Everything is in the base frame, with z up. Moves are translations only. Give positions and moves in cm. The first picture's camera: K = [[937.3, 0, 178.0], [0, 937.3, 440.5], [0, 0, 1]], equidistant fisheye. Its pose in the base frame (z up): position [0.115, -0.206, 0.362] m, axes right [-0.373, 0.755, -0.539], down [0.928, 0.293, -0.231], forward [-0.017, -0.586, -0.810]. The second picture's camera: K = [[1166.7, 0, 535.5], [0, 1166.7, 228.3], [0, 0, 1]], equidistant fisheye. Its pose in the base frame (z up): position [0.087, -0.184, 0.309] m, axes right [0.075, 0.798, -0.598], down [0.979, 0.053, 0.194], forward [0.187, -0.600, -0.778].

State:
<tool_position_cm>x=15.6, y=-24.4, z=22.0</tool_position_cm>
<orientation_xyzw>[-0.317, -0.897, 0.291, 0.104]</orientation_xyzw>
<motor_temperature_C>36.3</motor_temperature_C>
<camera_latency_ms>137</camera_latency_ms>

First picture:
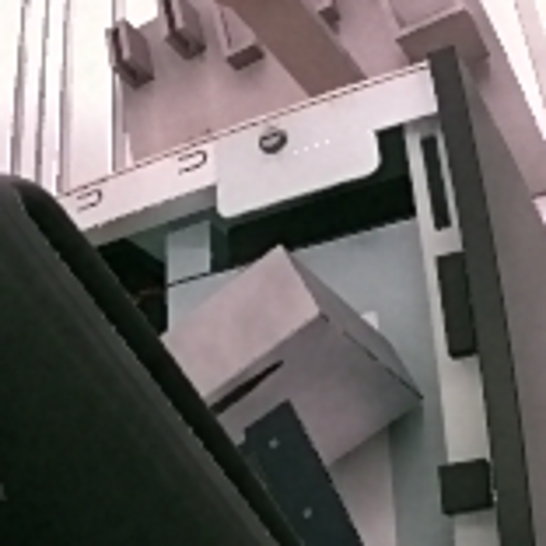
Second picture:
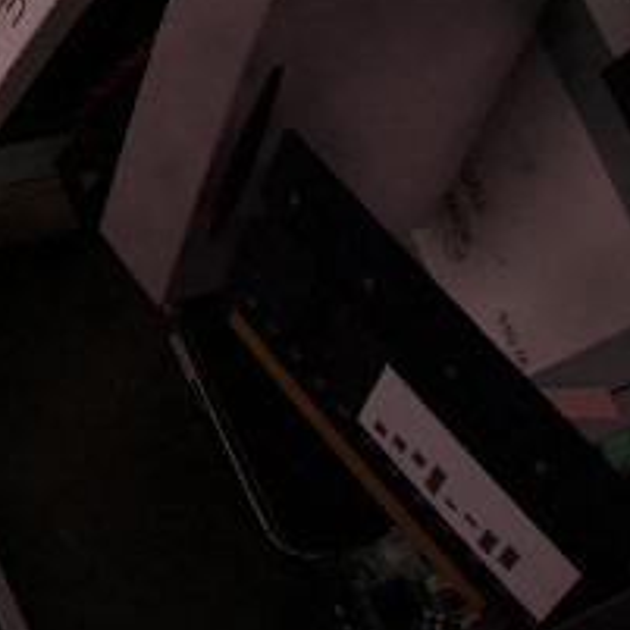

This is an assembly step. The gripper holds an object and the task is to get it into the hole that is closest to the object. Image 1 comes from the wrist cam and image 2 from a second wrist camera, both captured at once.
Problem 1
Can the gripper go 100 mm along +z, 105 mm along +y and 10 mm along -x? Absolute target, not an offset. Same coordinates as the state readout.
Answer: x=14.6, y=-13.9, z=32.0
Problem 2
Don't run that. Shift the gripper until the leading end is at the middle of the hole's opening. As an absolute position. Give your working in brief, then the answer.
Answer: Now at x=15.6, y=-24.4, z=22.0
Move by x=-0.7, y=-0.9, z=-0.7
x: 15.6 - 0.7 = 14.9
y: -24.4 - 0.9 = -25.3
z: 22.0 - 0.7 = 21.3
=> x=14.9, y=-25.3, z=21.3
